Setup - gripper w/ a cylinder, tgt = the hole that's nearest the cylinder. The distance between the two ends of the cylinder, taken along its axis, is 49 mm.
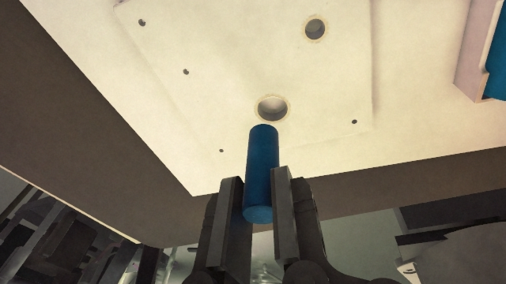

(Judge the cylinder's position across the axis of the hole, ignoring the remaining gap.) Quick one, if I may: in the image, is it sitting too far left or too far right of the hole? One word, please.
left
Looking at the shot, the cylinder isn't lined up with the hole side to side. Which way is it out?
Left
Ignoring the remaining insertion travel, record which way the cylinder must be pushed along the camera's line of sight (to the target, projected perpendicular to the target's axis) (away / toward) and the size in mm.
Toward, 2.3 mm
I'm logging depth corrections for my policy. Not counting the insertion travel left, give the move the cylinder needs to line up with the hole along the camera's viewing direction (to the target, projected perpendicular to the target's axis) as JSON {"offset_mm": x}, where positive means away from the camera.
{"offset_mm": -2.3}
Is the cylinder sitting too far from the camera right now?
Yes
